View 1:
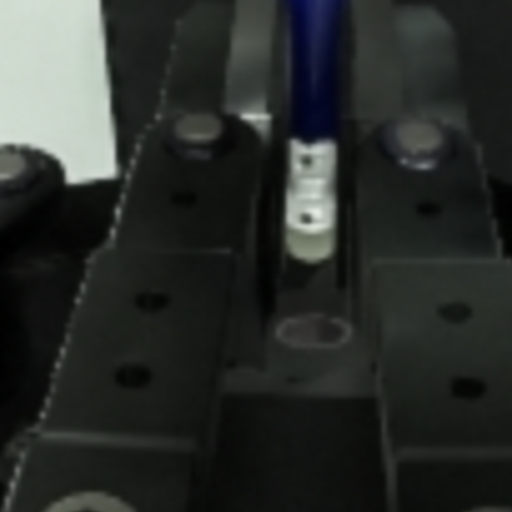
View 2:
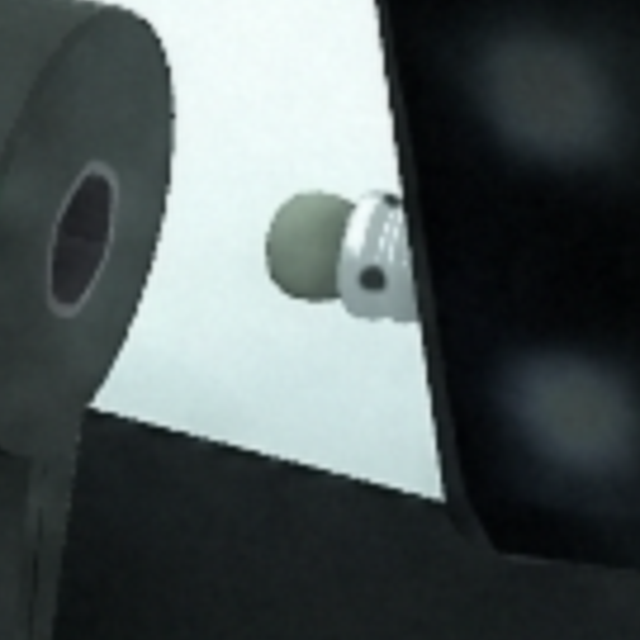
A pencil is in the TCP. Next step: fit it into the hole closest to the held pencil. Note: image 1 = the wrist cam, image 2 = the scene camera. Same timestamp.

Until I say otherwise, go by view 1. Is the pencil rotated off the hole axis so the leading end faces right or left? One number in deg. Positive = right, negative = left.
-1.1
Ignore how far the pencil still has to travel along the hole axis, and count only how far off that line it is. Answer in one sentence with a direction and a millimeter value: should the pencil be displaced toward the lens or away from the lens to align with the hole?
It should be displaced 3.3 mm away from the lens.
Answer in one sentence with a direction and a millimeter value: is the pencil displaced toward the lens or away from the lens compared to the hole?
It is displaced 3.3 mm toward the lens.
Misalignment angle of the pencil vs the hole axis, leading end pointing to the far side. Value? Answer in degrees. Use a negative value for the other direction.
8.3
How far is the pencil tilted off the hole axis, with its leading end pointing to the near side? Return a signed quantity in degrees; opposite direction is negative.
-8.3
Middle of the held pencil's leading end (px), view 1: (311, 257)
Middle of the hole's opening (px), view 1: (313, 331)
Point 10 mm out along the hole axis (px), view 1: (313, 258)
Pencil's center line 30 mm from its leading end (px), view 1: (314, 33)
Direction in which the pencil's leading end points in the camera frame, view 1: [-0.01, 0.91, 0.41]
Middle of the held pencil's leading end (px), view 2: (269, 240)
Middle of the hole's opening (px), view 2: (82, 240)
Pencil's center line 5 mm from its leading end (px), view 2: (353, 252)
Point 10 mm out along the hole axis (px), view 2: (239, 283)
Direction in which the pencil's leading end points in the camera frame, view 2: [-0.89, -0.19, 0.42]
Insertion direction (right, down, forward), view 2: [-0.90, -0.29, 0.32]
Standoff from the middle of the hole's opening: 11.6 mm
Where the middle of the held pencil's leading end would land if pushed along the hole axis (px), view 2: (84, 190)
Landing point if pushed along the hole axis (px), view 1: (311, 343)
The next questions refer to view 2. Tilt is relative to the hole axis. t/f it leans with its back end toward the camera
true
